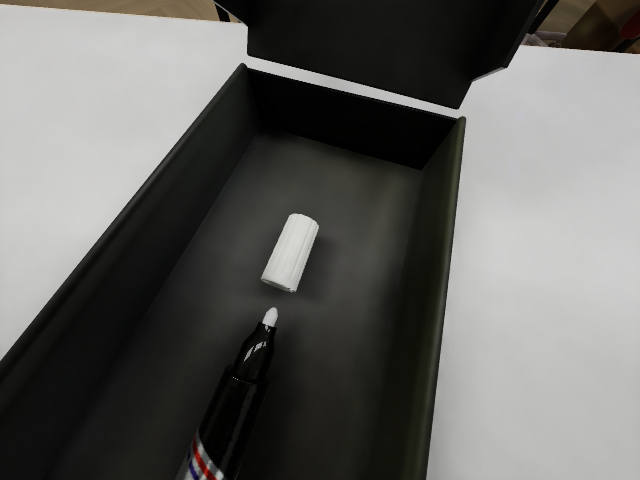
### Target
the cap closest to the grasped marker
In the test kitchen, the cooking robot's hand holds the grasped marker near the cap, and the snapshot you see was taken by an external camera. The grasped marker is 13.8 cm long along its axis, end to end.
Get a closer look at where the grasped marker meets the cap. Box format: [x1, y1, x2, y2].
[170, 230, 350, 410]
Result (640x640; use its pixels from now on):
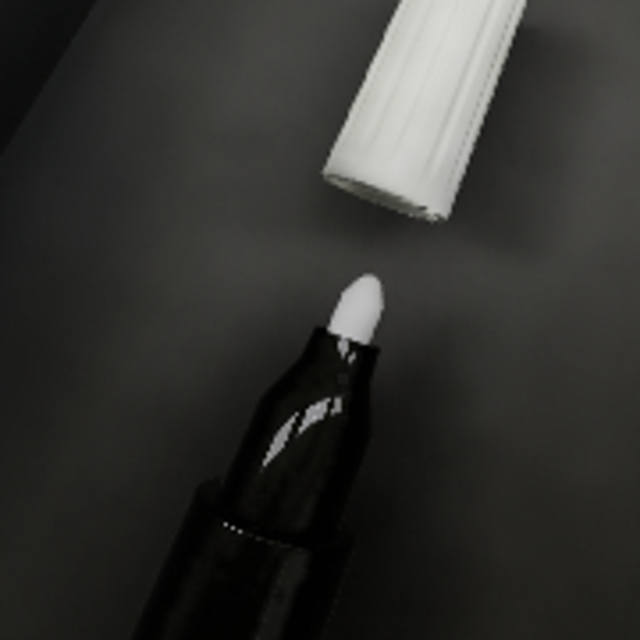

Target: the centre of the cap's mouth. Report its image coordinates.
(383, 199)

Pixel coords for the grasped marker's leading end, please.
(373, 274)

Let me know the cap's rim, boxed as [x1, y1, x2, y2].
[330, 178, 436, 220]

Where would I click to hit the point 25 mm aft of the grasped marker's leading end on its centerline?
(259, 560)

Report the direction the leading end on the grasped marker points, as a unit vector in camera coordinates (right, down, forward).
[0.32, -0.88, 0.36]

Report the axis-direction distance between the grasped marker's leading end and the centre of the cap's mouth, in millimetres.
7.1 mm

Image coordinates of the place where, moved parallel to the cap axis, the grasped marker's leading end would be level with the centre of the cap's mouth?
(400, 205)

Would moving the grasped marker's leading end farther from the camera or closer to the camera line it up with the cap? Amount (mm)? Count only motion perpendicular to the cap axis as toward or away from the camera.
Can't tell exactly from this view: somewhere between 10.0 mm closer and 6.0 mm farther. A closer look or another angle would help.

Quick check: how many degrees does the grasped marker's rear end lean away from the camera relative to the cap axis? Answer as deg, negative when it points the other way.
0
